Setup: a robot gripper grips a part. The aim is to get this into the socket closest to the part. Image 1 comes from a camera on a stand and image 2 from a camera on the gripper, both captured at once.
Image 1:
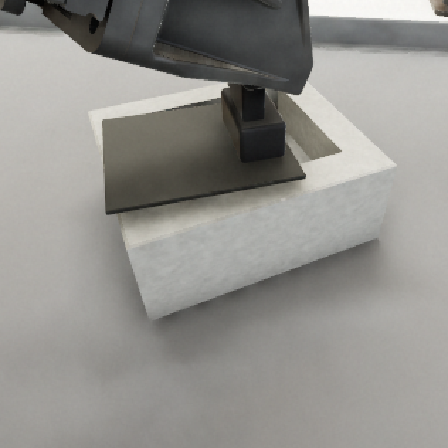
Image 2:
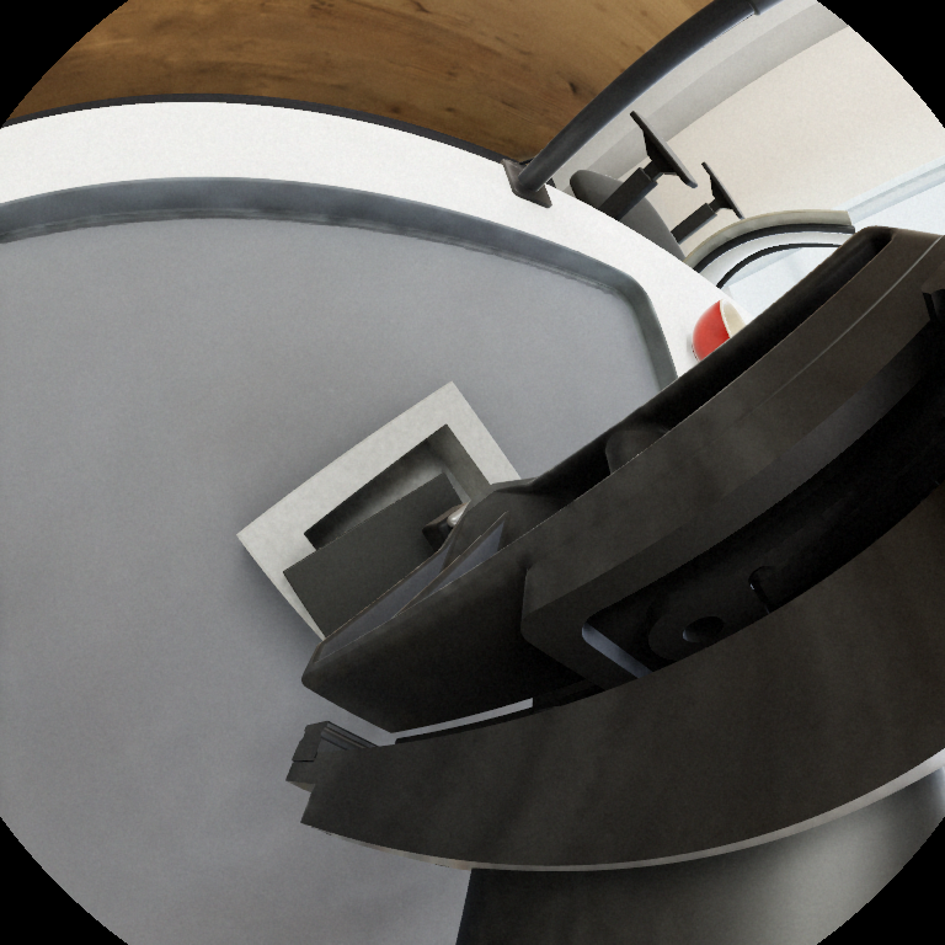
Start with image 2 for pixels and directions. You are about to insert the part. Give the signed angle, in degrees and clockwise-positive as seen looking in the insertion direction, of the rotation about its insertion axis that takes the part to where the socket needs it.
-7.5°

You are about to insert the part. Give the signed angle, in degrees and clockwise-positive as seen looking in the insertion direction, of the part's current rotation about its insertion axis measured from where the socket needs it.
+7.5°

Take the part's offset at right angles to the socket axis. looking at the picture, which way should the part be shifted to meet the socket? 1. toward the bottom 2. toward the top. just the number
2

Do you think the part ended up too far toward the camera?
Yes
